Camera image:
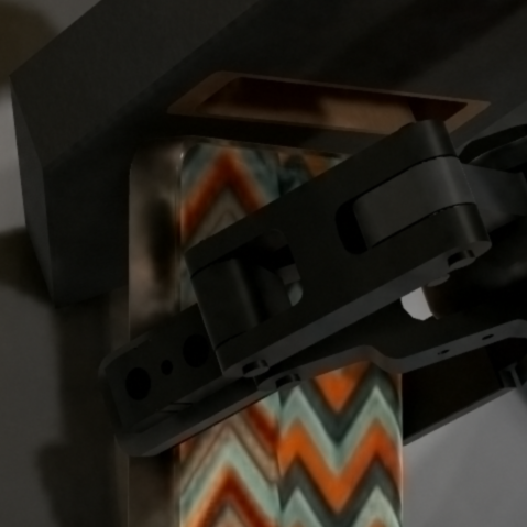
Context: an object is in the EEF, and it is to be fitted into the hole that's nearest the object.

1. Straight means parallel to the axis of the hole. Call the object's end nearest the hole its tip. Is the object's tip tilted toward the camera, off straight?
Yes.
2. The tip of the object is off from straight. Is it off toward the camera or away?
toward
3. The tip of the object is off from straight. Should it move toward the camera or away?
away
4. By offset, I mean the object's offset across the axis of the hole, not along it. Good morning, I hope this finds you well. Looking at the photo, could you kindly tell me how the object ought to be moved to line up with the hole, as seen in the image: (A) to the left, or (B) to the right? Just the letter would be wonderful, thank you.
B
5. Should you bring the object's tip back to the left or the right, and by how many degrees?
The left, 22°
